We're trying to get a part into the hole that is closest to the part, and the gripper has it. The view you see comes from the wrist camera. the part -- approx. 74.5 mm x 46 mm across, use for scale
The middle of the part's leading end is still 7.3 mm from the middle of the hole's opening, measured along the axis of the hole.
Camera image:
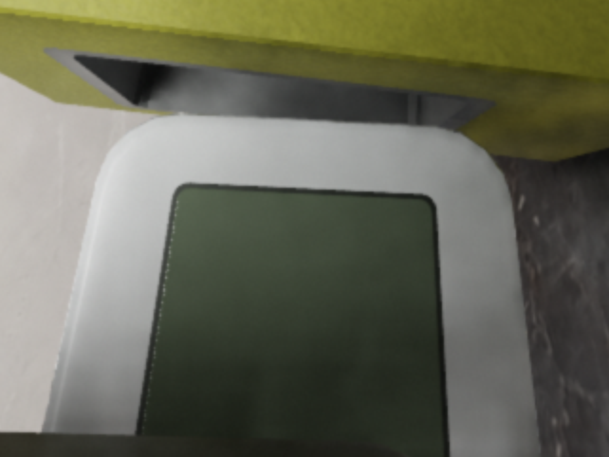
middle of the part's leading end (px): (306, 142)
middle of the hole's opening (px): (273, 104)
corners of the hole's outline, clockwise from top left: (66, 53), (472, 101), (418, 139), (135, 106)
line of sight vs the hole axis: 78.2 degrees
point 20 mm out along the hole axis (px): (260, 197)
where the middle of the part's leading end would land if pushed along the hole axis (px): (310, 110)
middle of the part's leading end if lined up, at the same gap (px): (269, 136)
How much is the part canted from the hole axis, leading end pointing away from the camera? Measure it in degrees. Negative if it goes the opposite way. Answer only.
4.3
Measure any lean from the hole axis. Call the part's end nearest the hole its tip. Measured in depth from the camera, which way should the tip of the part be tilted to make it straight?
Toward the camera
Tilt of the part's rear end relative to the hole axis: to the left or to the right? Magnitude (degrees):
right, 3.6 degrees
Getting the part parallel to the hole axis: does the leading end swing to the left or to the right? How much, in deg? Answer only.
right, 3.6 degrees
